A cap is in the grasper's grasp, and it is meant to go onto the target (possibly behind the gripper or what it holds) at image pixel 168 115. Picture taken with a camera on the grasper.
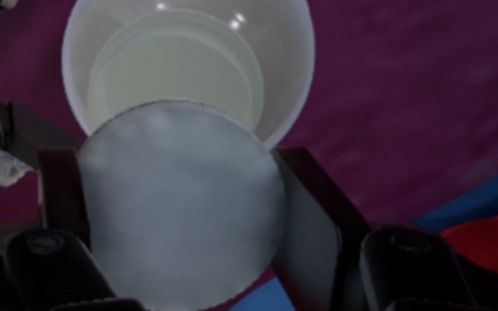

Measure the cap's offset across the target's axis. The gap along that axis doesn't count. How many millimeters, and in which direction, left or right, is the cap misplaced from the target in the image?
3.4 mm, right

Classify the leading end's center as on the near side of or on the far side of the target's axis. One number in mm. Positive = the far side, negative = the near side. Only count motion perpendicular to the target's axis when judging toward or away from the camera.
8.5

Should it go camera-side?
Yes.

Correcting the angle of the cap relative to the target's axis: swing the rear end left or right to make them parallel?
Left

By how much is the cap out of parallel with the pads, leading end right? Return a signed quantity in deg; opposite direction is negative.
2

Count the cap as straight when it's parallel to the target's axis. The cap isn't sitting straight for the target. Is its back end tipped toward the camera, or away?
Toward
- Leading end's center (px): (168, 197)
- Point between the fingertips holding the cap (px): (166, 190)
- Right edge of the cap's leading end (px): (270, 213)
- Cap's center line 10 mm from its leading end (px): (176, 213)
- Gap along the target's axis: 23.5 mm
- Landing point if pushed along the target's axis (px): (176, 155)
